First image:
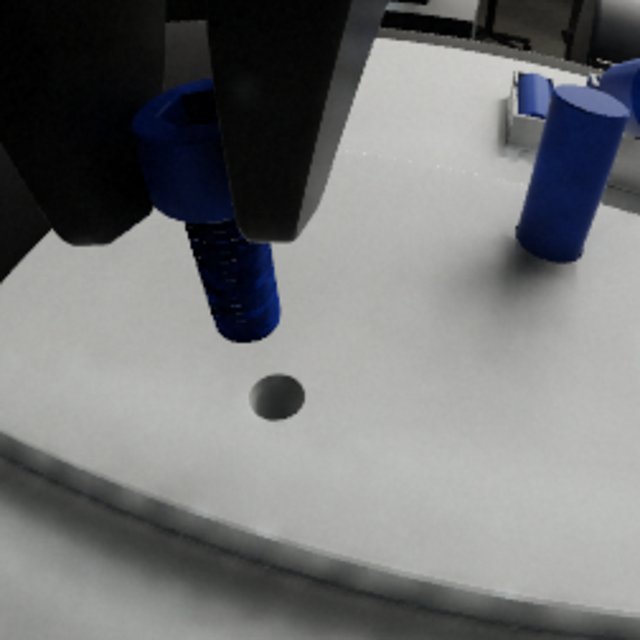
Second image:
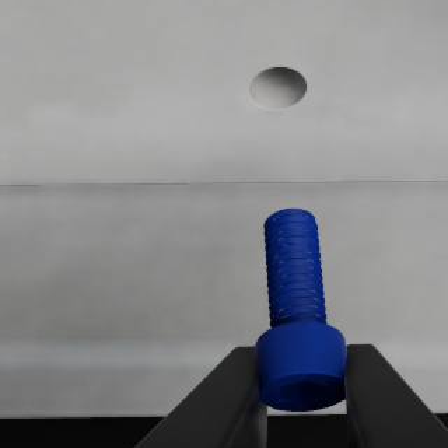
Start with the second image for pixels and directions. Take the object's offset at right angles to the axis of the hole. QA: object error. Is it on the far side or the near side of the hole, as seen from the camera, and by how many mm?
Far side, 5.3 mm
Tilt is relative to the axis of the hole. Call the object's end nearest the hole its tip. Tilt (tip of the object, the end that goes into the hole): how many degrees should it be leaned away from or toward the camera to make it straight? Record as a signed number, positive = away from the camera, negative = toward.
4°
